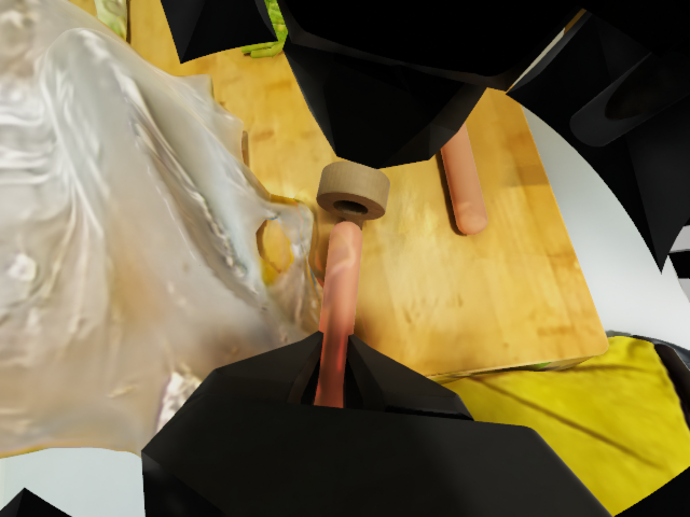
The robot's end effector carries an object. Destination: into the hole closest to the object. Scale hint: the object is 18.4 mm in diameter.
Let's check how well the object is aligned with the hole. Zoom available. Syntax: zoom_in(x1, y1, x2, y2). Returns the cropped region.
zoom_in(250, 150, 420, 320)
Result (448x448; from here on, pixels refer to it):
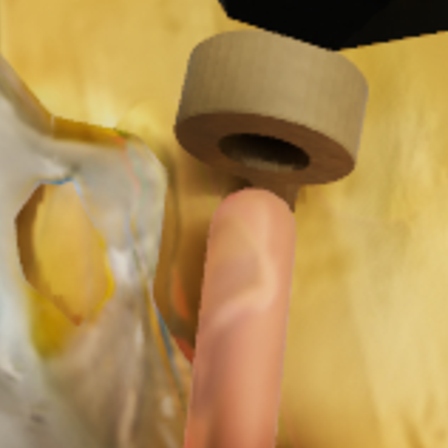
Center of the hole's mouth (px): x=263, y=153
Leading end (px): x=258, y=189
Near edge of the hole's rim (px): x=267, y=135
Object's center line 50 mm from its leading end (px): x=232, y=423
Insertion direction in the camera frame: [0.19, -0.97, 0.12]
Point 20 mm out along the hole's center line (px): x=245, y=244
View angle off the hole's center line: 70°
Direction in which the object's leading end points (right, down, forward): [0.11, -0.99, 0.10]
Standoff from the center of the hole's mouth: 6.9 mm
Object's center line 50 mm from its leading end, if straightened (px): x=212, y=420

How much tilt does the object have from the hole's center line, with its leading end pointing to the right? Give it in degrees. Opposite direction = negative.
-5

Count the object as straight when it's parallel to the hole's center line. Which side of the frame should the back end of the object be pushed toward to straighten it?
Left

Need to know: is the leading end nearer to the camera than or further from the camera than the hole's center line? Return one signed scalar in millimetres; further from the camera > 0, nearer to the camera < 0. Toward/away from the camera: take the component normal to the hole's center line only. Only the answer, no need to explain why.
+2.9
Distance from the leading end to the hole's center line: 2.9 mm
